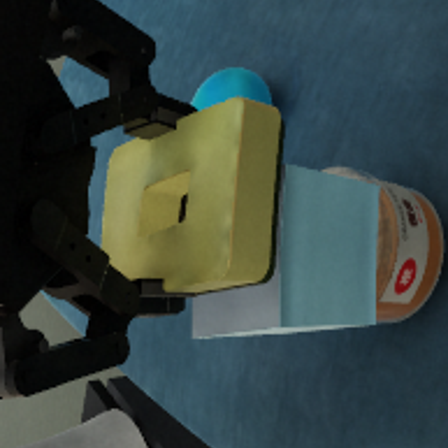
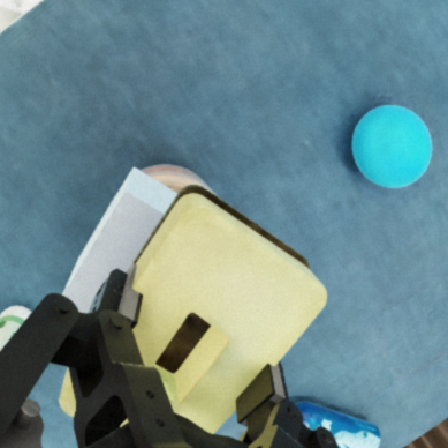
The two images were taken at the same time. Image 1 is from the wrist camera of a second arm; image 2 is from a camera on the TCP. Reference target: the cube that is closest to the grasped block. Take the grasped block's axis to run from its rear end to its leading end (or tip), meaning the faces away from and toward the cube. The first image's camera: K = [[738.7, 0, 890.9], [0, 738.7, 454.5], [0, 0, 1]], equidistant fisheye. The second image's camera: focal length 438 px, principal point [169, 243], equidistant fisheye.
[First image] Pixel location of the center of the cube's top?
[232, 254]
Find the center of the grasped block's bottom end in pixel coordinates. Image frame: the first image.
[205, 215]
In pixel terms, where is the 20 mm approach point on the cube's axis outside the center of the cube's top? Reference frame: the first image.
[200, 252]
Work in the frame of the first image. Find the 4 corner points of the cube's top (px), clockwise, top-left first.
[195, 190], [286, 161], [280, 328], [191, 339]
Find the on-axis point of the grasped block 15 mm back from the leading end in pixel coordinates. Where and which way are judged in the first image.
[179, 213]
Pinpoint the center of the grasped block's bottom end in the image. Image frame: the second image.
[183, 318]
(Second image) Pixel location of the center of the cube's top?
[151, 288]
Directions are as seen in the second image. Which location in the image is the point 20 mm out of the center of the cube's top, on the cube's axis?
[150, 307]
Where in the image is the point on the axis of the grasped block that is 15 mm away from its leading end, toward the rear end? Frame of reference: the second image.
[185, 335]
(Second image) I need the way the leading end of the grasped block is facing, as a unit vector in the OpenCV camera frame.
[-0.03, -0.33, 0.94]
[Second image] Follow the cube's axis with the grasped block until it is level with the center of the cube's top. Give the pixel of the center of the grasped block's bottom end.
[181, 301]
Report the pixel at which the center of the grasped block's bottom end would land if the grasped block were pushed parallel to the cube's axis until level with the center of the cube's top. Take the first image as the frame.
[232, 218]
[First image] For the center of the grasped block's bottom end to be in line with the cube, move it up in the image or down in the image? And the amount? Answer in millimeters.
15.5 mm down
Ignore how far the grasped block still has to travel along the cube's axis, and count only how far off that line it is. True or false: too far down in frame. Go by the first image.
False
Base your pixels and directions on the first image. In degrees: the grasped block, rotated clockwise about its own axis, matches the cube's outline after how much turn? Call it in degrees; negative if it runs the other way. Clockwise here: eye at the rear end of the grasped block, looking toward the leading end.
-1
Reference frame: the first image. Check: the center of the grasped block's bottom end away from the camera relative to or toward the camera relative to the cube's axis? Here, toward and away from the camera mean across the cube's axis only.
Away
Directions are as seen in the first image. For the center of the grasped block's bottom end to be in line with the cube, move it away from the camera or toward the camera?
Toward
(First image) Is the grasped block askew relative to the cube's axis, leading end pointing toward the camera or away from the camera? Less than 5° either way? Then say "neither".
neither
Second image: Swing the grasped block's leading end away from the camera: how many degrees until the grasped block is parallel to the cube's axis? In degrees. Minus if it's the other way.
0
